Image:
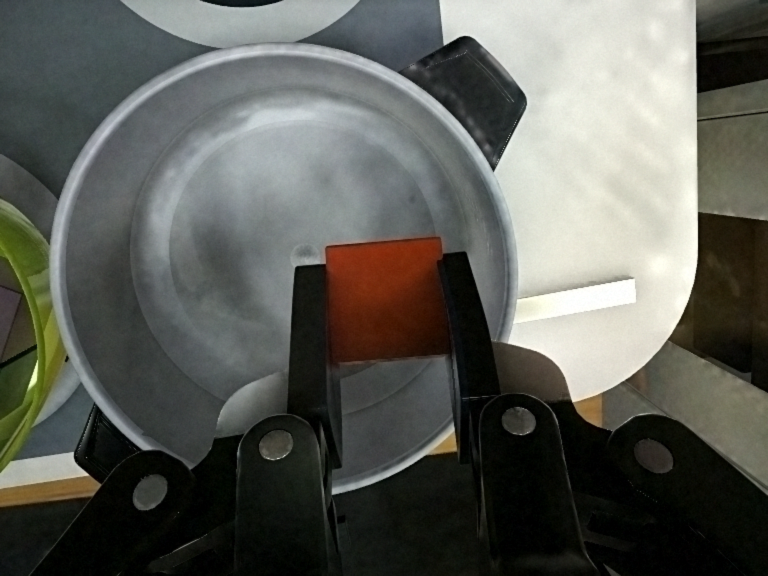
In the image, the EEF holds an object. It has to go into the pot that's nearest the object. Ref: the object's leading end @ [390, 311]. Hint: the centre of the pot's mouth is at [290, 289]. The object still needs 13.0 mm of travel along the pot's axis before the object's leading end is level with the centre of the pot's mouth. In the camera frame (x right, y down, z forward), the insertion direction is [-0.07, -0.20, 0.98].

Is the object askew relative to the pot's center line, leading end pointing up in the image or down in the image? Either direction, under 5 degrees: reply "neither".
Down
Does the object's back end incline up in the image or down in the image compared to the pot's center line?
Up
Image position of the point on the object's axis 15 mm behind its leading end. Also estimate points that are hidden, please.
[388, 304]
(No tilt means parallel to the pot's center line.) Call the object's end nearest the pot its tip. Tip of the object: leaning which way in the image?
Right
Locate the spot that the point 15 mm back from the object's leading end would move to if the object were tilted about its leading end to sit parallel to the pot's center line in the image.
[395, 328]
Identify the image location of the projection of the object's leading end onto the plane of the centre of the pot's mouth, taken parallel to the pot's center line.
[386, 300]
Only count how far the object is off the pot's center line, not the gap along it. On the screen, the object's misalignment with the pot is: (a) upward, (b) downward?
(b) downward
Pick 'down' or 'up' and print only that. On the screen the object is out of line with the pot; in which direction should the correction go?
up
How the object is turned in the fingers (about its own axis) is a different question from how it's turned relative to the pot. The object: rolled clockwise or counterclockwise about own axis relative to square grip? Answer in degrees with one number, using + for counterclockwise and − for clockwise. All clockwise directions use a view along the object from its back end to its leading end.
-0.8
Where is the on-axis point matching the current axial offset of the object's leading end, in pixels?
[285, 300]
